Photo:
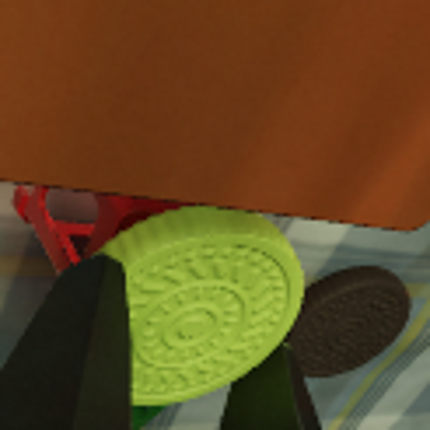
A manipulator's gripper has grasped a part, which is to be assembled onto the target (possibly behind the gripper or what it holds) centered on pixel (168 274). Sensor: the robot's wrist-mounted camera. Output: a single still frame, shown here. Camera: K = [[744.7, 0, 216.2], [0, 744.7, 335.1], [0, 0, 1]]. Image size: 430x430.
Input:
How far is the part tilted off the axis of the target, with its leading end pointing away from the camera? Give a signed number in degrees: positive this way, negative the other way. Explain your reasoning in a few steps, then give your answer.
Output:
If it were straight, the part would be seen about 49° from end-on
It's seen about 50° from end-on
Its rear end leans 50 - 49 = 1° away from the camera, so its leading end points toward the camera
Answer: -1
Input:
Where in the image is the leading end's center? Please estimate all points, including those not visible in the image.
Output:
(178,299)
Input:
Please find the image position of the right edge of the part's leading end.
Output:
(290,249)
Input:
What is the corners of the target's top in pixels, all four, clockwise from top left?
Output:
(122,205), (262,222), (204,328), (76,324)
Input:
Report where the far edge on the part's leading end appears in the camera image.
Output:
(207,363)
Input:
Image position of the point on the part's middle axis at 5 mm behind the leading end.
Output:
(187,319)
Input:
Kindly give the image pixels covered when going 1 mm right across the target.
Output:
5.2
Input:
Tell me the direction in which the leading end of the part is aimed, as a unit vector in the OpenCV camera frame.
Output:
[-0.35, -0.73, 0.59]
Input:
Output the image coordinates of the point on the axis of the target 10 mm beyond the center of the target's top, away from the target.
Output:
(184,310)
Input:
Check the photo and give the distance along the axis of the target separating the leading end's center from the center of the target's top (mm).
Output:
8.4 mm
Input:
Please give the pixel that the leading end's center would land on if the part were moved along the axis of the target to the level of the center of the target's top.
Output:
(164,268)
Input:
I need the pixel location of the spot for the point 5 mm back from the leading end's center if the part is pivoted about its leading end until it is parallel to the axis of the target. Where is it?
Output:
(187,319)
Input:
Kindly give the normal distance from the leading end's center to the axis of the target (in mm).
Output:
1.8 mm
